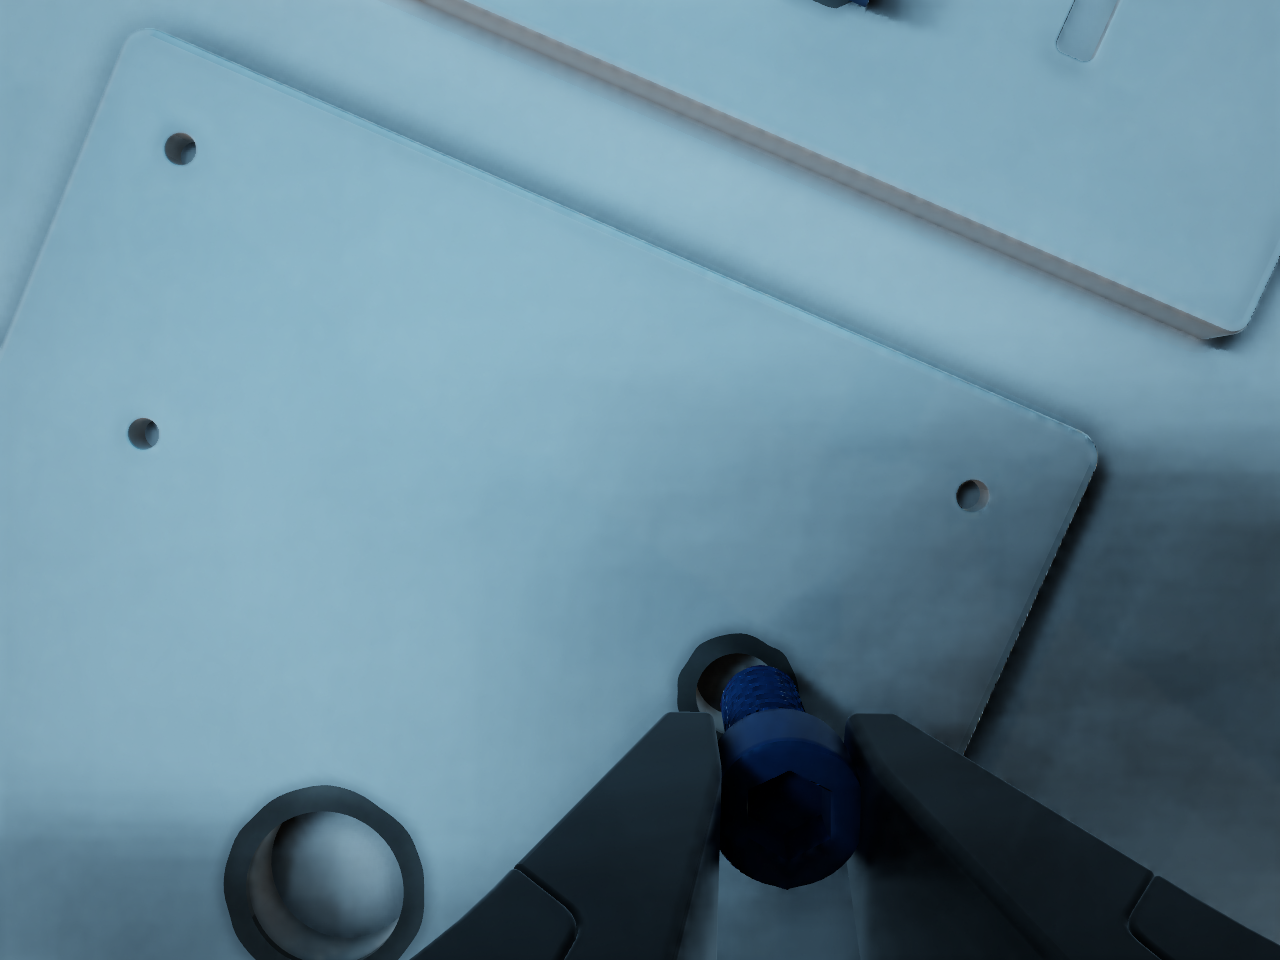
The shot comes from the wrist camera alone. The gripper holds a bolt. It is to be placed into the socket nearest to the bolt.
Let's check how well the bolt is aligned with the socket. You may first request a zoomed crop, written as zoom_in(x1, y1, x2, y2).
zoom_in(670, 590, 890, 810)
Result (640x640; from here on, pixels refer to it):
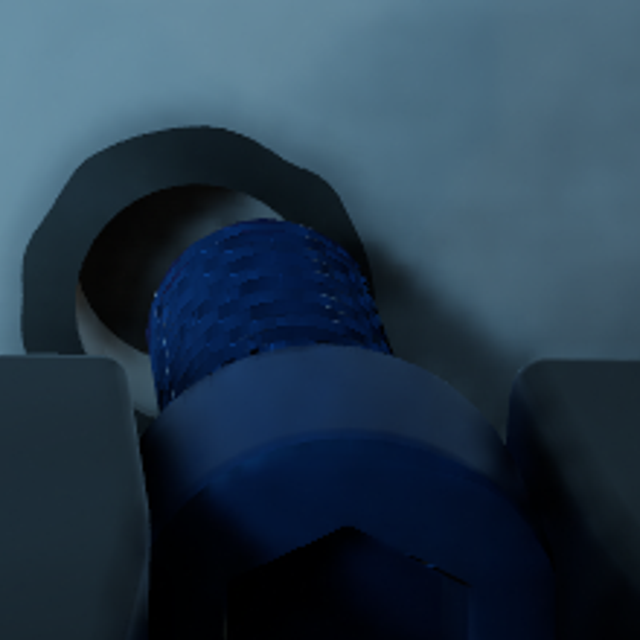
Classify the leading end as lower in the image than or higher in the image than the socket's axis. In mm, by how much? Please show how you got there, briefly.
Leading end at (261, 325), socket at (197, 305)
Gap along the axis ≈ 5.7 mm
Pushed straight in, it lands at (253, 289)
Its miss has a component of 15.9 px up in the image
Scale that way ≈ 27.5 px/mm
Offset = 15.9 / 27.5 = 0.6 mm
=> Higher, 0.6 mm
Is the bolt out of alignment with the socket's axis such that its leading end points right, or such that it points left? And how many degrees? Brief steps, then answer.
Leading end at (261, 325)
20 mm back along its center line: (317, 545)
If it were straight, that would be at (296, 479)
The difference has a component of 21.3 px right
At about 34.66 px/mm, that's 21.3 / 34.66 = 0.6 mm
Its rear end leans asin(0.6 / 20) = 2° that way, so its leading end points left
=> Left, 2°
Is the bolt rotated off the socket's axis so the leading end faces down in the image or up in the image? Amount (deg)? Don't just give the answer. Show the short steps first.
Leading end at (261, 325)
20 mm back along its center line: (317, 545)
If it were straight, that would be at (296, 479)
The difference has a component of 66.3 px down in the image
At about 34.13 px/mm, that's 66.3 / 34.13 = 1.9 mm
Its rear end leans asin(1.9 / 20) = 5° that way, so its leading end points up in the image
=> Up, 5°
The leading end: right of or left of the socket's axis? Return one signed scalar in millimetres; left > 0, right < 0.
-2.0
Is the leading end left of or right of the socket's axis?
Right
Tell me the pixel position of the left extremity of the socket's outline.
(74, 304)
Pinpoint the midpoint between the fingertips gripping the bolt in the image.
(269, 530)
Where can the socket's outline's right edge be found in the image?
(321, 306)
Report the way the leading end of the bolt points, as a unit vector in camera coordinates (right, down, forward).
[0.01, -0.14, 0.99]
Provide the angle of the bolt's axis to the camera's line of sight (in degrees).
19°
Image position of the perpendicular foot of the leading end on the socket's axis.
(203, 341)
